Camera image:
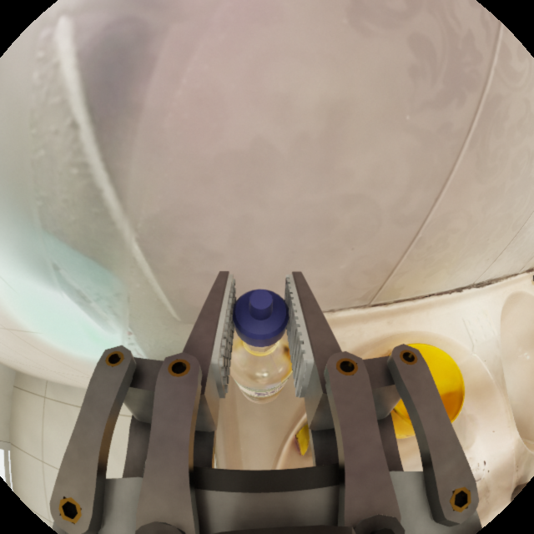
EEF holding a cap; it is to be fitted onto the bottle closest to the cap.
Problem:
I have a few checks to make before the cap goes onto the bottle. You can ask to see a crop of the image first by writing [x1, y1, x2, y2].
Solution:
[190, 280, 290, 380]
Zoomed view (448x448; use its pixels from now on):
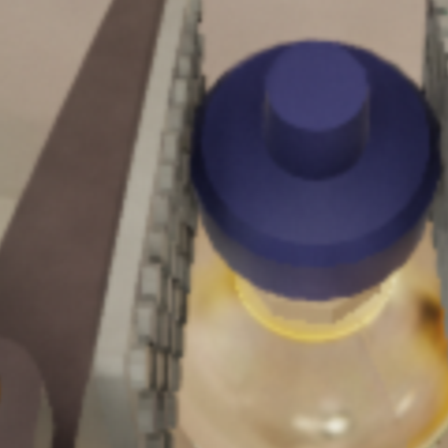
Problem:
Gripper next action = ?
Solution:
Move the cap 3.7 mm away from the camera. Then guide it straight on.
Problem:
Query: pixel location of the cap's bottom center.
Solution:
(314, 189)
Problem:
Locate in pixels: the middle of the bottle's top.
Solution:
(314, 236)
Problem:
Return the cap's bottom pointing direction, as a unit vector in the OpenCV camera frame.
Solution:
[-0.03, 0.62, 0.79]
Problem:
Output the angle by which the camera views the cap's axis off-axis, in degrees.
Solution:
24
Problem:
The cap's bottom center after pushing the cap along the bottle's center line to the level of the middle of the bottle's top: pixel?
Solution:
(315, 264)
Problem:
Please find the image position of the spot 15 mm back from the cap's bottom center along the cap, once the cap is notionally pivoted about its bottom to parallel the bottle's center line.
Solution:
(314, 123)
